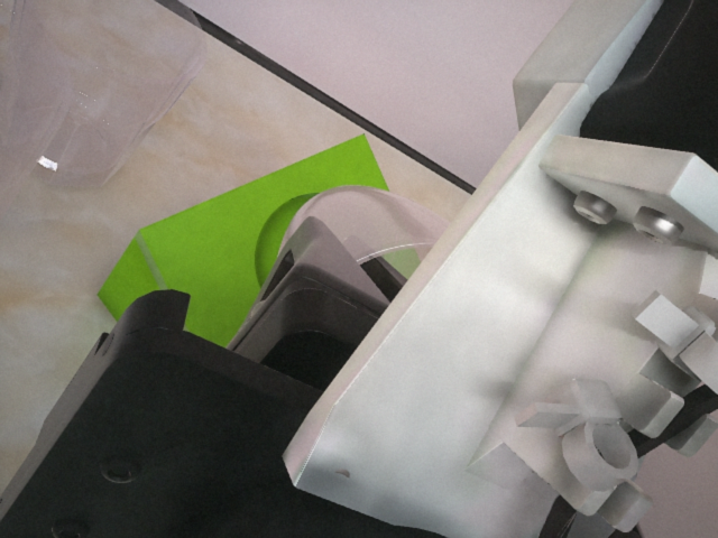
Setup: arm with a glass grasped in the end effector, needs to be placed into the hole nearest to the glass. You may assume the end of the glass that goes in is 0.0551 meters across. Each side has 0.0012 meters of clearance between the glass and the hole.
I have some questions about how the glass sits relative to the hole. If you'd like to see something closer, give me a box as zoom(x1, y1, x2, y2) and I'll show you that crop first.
zoom(190, 110, 520, 440)
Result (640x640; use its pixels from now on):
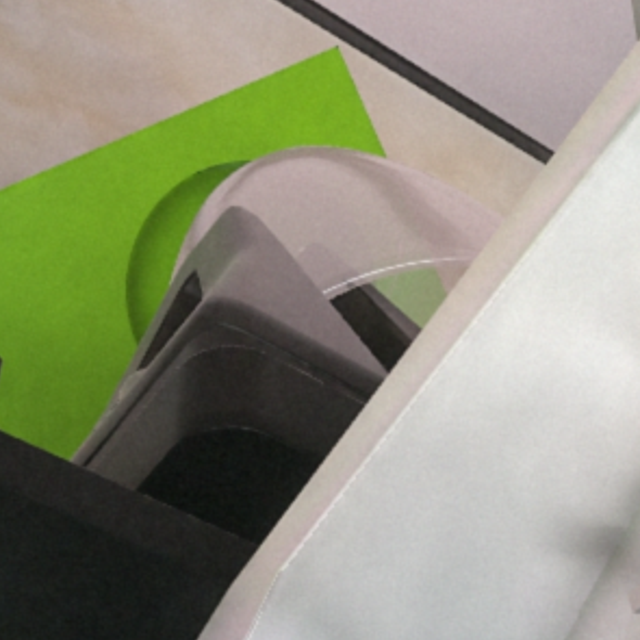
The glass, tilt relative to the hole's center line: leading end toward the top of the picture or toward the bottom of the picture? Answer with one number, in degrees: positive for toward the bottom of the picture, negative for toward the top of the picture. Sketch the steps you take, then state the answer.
Leading end at [303, 260]
10 mm back along its center line: [315, 281]
If it were straight, that would be at [321, 256]
The difference has a component of 23.4 px toward the bottom of the picture
At about 5.28 px/mm, that's 23.4 / 5.28 = 4.4 mm
Its back end leans asin(4.4 / 10) = 26° that way, so its leading end points toward the top of the picture
So: -26
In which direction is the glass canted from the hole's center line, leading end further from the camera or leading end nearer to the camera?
Further
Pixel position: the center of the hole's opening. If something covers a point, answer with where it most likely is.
[255, 291]
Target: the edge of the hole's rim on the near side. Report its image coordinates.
[127, 314]
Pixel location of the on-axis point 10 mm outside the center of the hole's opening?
[270, 289]
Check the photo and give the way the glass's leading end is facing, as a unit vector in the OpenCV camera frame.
[-0.23, -0.43, 0.87]
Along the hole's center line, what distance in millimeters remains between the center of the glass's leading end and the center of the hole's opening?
31.0 mm
